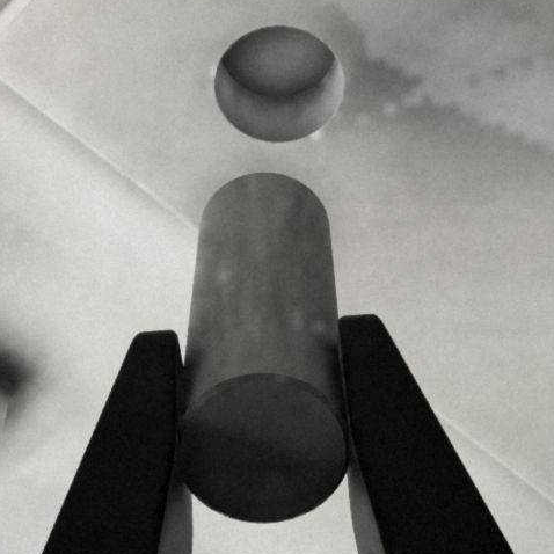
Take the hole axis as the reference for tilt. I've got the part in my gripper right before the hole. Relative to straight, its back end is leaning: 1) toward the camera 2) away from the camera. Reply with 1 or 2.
1
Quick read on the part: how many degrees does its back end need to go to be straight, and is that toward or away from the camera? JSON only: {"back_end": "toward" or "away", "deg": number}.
{"back_end": "away", "deg": 8}
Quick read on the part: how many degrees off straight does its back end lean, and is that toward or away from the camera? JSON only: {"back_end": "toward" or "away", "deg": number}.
{"back_end": "toward", "deg": 8}
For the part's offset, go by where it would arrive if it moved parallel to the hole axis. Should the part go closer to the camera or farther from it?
Closer
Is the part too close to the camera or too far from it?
Too far
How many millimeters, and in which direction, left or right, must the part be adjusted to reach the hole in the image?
2.2 mm, right
